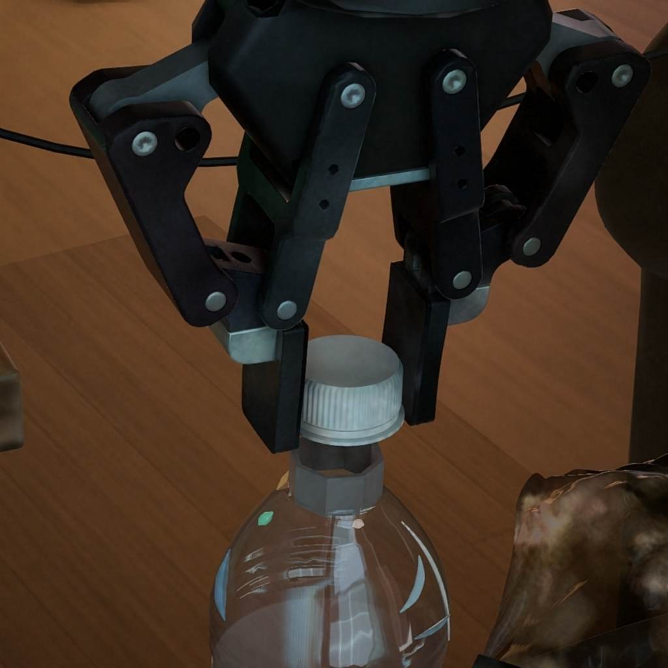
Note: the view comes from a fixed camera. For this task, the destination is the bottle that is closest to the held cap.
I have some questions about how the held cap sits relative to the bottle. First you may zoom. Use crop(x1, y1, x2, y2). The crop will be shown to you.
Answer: crop(200, 320, 430, 550)
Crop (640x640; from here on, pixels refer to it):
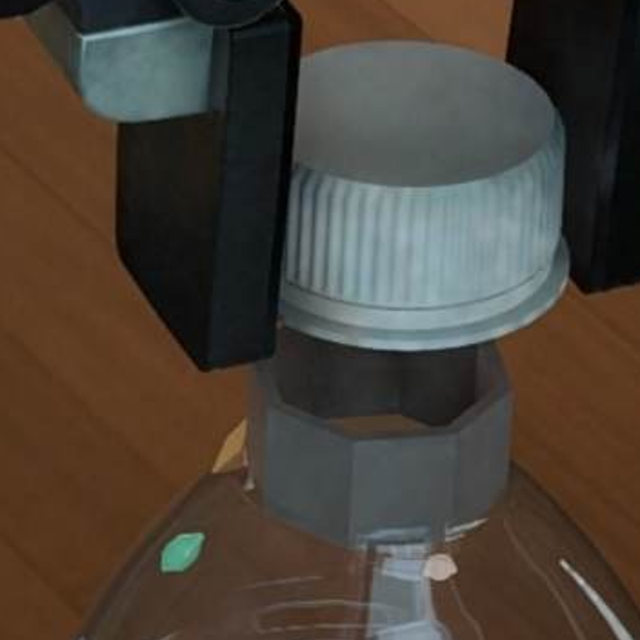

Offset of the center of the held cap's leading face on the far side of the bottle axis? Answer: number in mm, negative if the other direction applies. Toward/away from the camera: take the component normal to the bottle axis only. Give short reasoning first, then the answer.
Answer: Lower end at (398, 264), bottle at (380, 369)
Gap along the axis ≈ 13.3 mm
Pushed straight on, it lands at (392, 387)
Its miss has a component of 18.0 px closer to the camera
Scale that way ≈ 5.98 px/mm
Offset = 18.0 / 5.98 = 3.0 mm
Final answer: -3.0

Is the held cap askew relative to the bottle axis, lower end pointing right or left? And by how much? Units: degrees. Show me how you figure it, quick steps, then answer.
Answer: Lower end at (398, 264)
10 mm back along its center line: (402, 167)
If it were straight, that would be at (403, 168)
The difference has a component of 1.2 px left
At about 11.23 px/mm, that's 1.2 / 11.23 = 0.1 mm
Its top leans asin(0.1 / 10) = 1° that way, so its lower end points right
Final answer: Right, 1°

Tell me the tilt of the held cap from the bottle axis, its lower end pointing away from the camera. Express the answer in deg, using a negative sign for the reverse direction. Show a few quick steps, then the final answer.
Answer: If it were straight, the held cap would be seen about 58° from end-on
It's seen about 59° from end-on
Its top leans 59 - 58 = 1° farther from the camera, so its lower end points closer to the camera
Final answer: -1

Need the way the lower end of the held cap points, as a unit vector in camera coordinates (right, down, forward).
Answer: [-0.03, 0.88, 0.48]
